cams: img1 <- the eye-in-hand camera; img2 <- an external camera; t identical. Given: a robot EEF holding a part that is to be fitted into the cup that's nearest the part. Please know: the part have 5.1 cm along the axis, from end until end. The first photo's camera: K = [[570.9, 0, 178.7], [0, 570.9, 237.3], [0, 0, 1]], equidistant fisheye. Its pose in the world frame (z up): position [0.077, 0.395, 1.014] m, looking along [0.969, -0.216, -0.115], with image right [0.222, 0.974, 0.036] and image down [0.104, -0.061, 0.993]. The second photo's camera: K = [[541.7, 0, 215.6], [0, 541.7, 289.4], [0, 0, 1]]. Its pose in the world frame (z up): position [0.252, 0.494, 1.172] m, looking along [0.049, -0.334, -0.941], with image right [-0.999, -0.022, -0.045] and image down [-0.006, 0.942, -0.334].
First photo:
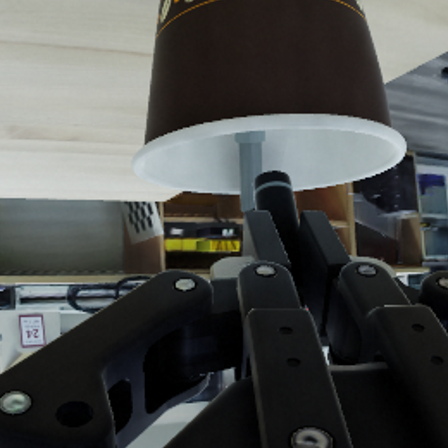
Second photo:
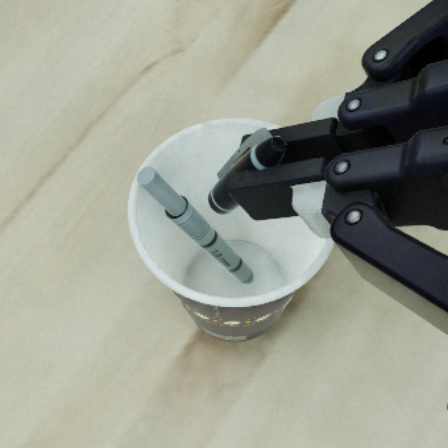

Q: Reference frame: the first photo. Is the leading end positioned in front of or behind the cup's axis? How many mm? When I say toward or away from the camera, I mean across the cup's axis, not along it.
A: Behind, 4.4 mm

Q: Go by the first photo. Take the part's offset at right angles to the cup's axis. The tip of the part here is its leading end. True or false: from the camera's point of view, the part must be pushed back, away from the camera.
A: False

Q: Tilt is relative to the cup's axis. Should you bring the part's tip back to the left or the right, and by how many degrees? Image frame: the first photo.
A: The right, 4°

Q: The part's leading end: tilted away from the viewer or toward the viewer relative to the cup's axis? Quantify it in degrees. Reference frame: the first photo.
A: Away, 24 deg

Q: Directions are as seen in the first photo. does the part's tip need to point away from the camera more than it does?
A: no
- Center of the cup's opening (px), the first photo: [270, 167]
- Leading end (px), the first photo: [271, 181]
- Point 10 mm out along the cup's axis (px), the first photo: [272, 198]
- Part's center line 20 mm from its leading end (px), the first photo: [279, 233]
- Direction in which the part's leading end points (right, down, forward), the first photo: [-0.03, -0.86, 0.51]
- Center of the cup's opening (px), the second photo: [232, 205]
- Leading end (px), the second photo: [221, 200]
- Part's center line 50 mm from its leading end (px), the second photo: [278, 144]
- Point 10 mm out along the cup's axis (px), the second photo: [232, 193]
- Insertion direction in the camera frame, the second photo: [0.04, 0.33, 0.94]
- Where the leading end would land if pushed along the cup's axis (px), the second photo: [222, 205]
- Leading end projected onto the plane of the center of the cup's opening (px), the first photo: [270, 170]
